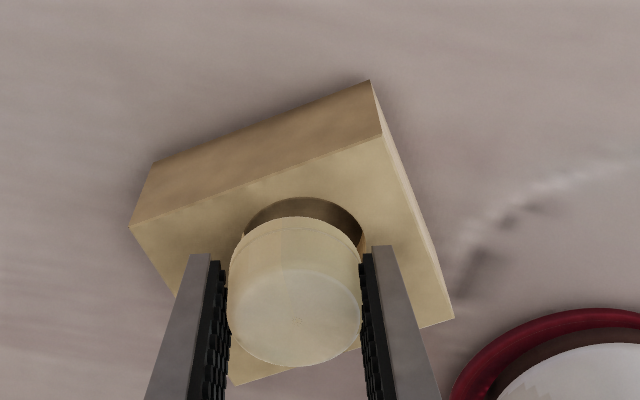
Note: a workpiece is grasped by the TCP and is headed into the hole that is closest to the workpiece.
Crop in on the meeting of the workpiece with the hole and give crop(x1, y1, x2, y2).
crop(140, 110, 430, 400)
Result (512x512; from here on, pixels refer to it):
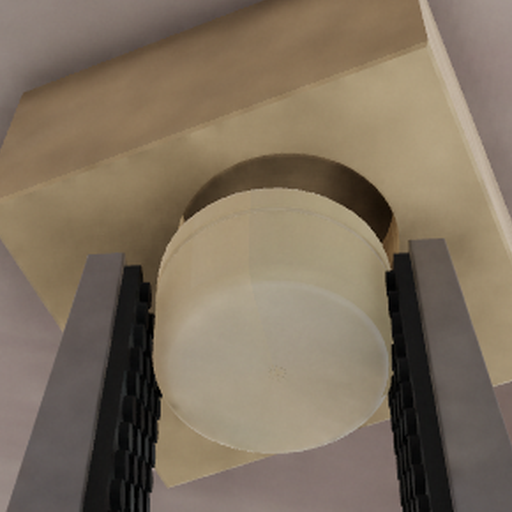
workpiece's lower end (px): [275, 282]
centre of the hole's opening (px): [288, 248]
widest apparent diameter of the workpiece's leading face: 232 px
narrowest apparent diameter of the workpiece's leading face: 184 px
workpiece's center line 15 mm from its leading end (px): [275, 360]
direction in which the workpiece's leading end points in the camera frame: [-0.03, -0.52, 0.85]
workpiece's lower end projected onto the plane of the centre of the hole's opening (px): [275, 233]
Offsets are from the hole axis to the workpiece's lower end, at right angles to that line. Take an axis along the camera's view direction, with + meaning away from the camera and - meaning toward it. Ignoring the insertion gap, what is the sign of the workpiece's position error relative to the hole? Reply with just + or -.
-
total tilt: 0 degrees
